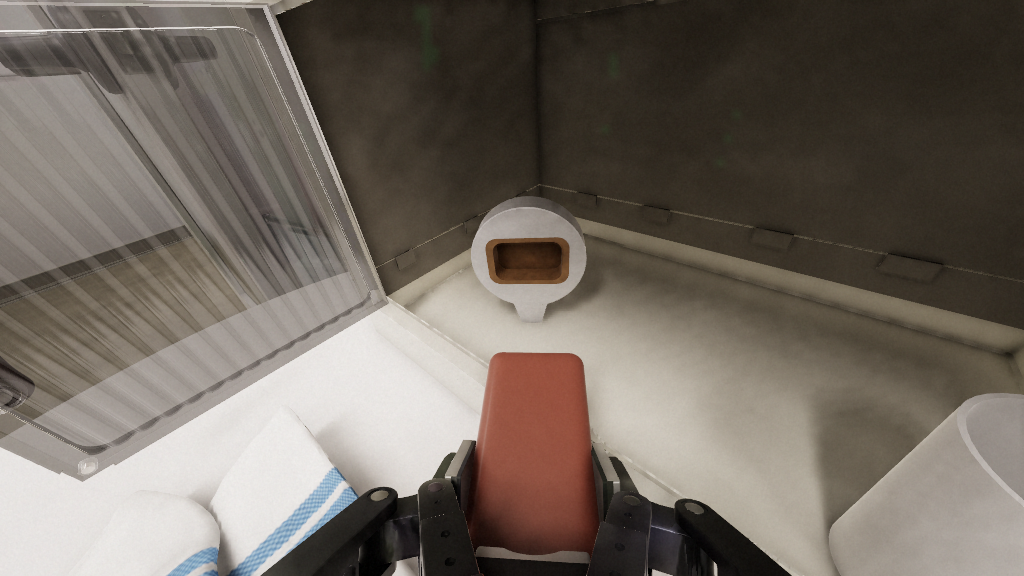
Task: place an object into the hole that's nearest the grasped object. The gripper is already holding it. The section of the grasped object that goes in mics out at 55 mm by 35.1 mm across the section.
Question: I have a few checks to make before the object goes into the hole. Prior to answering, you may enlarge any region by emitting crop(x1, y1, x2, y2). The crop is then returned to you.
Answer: crop(270, 146, 700, 576)
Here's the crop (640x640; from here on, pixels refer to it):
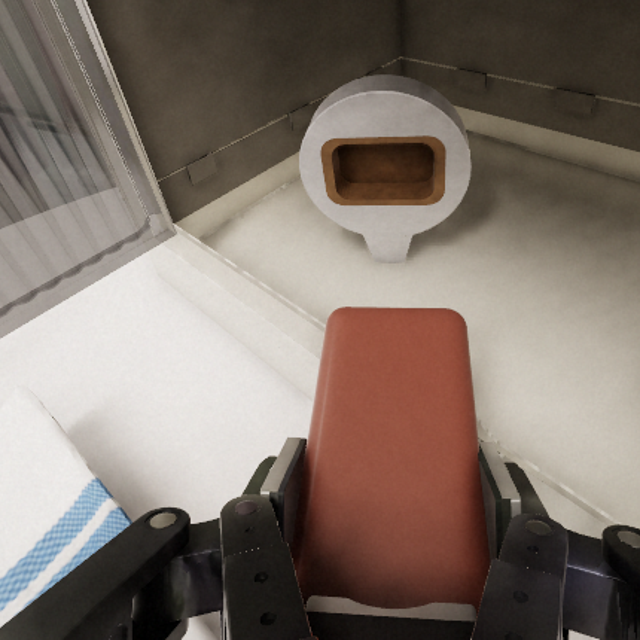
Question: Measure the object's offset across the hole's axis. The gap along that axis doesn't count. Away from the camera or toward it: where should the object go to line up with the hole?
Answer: Toward it
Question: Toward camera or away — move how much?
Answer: 9.7 mm toward the camera.
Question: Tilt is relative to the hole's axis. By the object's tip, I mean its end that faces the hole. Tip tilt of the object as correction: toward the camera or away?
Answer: As correction, the tip should be tilted 6° away from the camera.
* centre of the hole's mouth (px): [383, 173]
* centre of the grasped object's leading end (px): [396, 324]
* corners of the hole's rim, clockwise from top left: [329, 144], [434, 142], [434, 199], [337, 200]
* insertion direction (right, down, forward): [0.11, -0.60, 0.79]
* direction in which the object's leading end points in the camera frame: [0.08, -0.68, 0.73]
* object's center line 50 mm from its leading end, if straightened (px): [389, 445]
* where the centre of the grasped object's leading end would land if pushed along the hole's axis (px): [404, 189]
